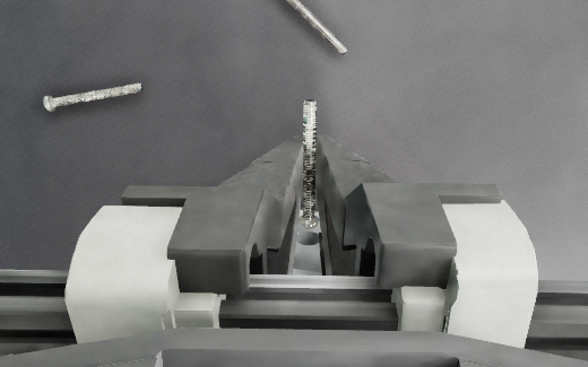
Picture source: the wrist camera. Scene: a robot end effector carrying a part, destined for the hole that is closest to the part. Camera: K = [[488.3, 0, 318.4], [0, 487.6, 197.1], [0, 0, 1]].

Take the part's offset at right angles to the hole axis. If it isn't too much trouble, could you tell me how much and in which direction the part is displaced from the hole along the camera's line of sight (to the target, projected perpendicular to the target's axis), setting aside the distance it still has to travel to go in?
4.0 mm away from the camera
